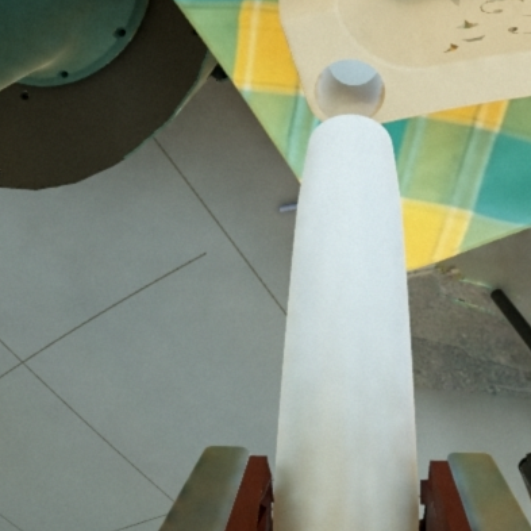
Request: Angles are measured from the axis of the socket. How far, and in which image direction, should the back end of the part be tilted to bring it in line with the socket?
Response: 4° to the left
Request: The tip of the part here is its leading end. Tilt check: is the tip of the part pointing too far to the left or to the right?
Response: left
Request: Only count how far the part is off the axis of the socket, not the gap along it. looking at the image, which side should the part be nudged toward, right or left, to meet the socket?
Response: left
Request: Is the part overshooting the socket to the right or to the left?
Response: right
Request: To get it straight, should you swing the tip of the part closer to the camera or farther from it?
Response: farther
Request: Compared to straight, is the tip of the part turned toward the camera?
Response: Yes
